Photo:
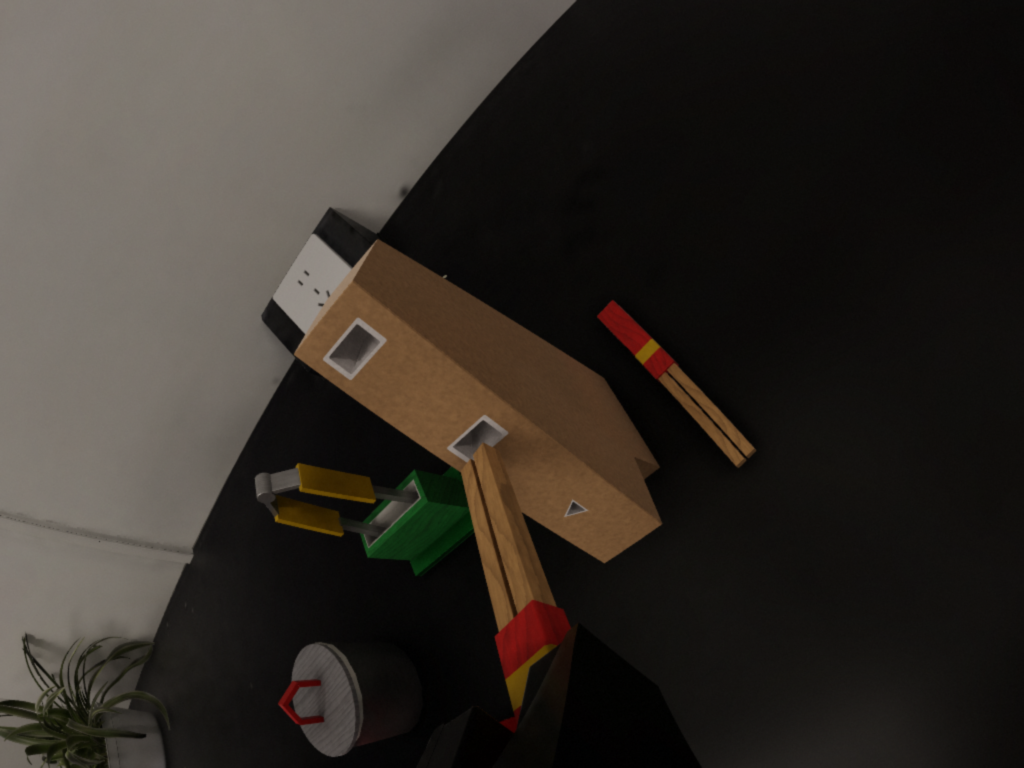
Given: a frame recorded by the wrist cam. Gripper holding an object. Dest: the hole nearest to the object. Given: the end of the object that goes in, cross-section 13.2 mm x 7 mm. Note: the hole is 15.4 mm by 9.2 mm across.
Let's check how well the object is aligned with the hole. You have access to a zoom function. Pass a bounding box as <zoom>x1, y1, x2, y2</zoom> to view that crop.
<zoom>370, 360, 620, 610</zoom>
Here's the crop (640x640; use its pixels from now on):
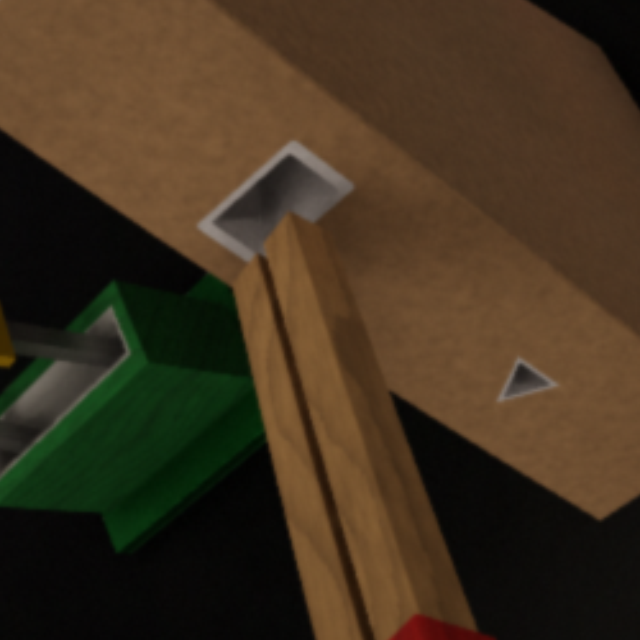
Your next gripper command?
Swing the object's back end 7 degrees left and 7 degrees farther from the camera, pivoting on its leading end. Roll it 7 degrees clockwise, as seen from its back end. Shift the object 2 mm closer to the camera. Then guide it straight in.
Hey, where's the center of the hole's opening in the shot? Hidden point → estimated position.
(275, 206)
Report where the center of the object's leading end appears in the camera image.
(281, 258)
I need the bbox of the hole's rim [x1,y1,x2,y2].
[210, 152, 340, 257]
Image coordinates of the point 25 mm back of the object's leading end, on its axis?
(316, 377)
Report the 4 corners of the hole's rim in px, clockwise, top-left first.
(210, 222), (289, 152), (340, 190), (261, 257)
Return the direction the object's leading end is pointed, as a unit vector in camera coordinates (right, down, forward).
[-0.21, -0.41, 0.89]
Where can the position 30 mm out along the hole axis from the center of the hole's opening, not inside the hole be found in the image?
(284, 365)
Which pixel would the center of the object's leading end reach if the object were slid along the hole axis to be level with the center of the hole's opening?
(279, 219)
